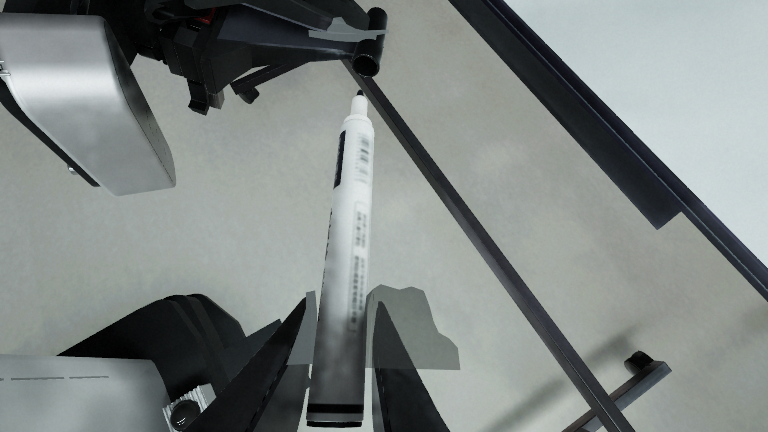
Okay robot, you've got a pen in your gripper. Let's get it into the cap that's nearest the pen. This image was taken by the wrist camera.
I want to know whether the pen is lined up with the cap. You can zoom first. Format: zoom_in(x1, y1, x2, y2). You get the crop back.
zoom_in(310, 40, 410, 140)
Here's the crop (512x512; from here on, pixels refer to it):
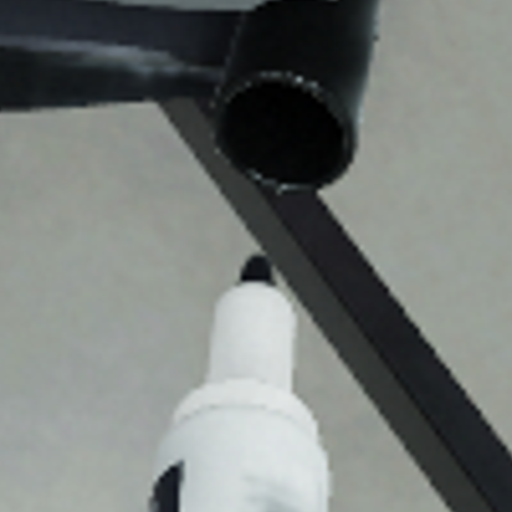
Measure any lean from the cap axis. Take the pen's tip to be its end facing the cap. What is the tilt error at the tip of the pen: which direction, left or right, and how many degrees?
Left, 6°
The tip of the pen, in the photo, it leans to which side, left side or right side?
left
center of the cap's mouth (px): [282, 136]
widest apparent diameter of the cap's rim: 124 px
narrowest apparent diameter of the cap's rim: 95 px
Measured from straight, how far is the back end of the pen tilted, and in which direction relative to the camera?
8°, toward the camera
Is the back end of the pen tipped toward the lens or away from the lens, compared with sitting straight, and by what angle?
Toward the lens, 8°
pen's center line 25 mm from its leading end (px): [243, 452]
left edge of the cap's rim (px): [222, 118]
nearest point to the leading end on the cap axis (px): [256, 243]
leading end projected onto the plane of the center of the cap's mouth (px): [284, 152]
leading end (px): [259, 258]
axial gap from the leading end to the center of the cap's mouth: 13.6 mm
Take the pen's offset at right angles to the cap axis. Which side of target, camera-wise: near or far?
Far.
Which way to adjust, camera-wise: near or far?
Near.
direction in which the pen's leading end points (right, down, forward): [0.02, -0.87, 0.50]
